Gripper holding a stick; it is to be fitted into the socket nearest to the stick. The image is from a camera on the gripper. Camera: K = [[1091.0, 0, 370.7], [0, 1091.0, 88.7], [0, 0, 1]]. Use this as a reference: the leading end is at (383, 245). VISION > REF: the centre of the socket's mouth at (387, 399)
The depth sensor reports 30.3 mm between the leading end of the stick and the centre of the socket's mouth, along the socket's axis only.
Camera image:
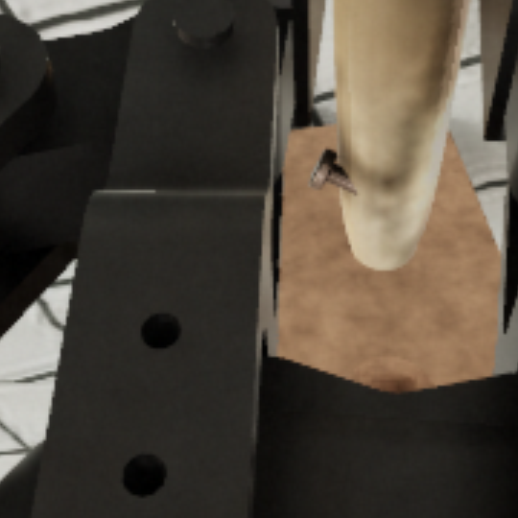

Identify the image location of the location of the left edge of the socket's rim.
(337, 393)

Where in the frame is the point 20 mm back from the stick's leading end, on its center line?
(390, 151)

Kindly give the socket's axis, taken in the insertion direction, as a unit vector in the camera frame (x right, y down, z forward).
[-0.05, 0.72, 0.69]

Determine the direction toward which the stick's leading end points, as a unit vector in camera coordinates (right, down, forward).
[-0.04, 0.77, 0.64]

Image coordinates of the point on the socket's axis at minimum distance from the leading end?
(400, 292)

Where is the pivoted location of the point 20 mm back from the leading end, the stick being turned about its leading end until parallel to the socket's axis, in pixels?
(391, 158)

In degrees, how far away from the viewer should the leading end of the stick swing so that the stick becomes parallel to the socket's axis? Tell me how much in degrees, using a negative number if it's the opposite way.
4

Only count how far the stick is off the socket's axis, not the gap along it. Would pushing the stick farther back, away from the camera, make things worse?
Yes

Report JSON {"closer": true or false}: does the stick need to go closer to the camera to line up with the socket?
{"closer": true}

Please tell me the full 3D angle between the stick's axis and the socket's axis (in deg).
4
